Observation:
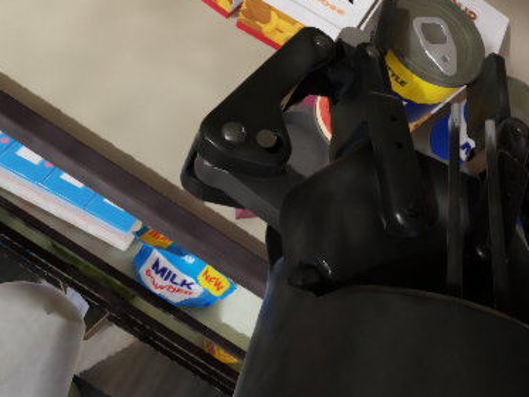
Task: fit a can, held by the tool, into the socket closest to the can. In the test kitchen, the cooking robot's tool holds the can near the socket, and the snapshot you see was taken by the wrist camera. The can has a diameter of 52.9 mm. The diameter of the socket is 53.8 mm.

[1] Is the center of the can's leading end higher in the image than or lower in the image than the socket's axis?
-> Lower

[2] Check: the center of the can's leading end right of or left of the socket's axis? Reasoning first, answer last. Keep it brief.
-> Leading end at [354, 116], socket at [299, 145]
Gap along the axis ≈ 69.1 mm
Pushed straight in, it lands at [317, 156]
Its miss has a component of 19.0 px right
Scale that way ≈ 1.34 px/mm
Offset = 19.0 / 1.34 = 14.2 mm
Answer: Right

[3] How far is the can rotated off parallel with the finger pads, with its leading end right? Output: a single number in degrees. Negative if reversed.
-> 0

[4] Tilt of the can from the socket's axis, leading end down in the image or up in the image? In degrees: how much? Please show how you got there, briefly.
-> Leading end at [354, 116]
50 mm back along its center line: [393, 77]
If it were straight, that would be at [392, 76]
The difference has a component of 0.4 px down in the image
At about 1.63 px/mm, that's 0.4 / 1.63 = 0.2 mm
Its top leans asin(0.2 / 50) = 0° that way
Answer: 0°

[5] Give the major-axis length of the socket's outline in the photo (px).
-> 75 px

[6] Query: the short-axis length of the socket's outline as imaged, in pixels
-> 69 px

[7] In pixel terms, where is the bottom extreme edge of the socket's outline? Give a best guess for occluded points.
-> [296, 182]

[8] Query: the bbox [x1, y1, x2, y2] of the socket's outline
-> [262, 111, 334, 182]

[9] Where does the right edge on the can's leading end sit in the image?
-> [393, 124]

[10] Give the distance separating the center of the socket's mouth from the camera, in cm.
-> 33.3 cm

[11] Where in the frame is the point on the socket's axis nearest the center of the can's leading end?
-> [333, 103]
